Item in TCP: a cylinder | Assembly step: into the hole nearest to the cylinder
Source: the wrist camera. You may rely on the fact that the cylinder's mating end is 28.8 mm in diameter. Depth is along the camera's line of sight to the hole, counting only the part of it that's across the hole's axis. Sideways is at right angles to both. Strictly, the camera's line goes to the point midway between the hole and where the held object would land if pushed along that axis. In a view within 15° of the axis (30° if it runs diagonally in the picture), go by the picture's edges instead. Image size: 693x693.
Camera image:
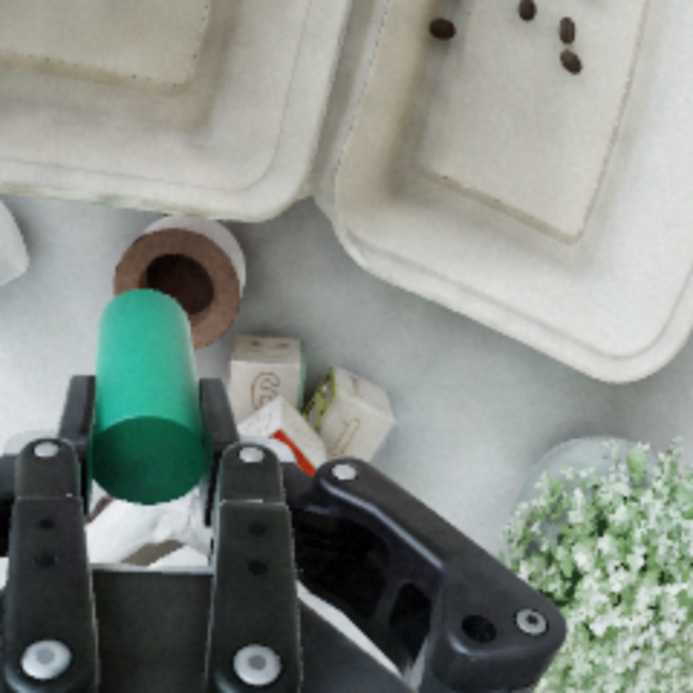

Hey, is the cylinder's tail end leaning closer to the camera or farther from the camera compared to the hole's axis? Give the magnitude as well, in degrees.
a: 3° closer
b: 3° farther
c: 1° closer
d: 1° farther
b
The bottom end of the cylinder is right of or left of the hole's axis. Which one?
Left
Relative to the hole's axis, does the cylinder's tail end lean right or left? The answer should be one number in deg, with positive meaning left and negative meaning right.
-16
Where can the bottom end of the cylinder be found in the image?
[143, 330]
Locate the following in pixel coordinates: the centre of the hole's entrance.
[175, 292]
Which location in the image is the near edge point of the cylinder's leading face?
[165, 293]
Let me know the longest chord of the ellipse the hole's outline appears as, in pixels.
79
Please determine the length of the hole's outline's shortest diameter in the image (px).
73
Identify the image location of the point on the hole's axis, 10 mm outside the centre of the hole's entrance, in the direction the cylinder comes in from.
[171, 300]
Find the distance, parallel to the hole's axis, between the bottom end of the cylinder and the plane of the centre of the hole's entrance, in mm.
Hard to tell at this size: probably 37 to 63 mm. A closer look would help.
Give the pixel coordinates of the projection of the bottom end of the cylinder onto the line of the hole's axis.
[150, 337]
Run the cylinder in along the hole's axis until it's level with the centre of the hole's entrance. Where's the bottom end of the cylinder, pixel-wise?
[170, 285]
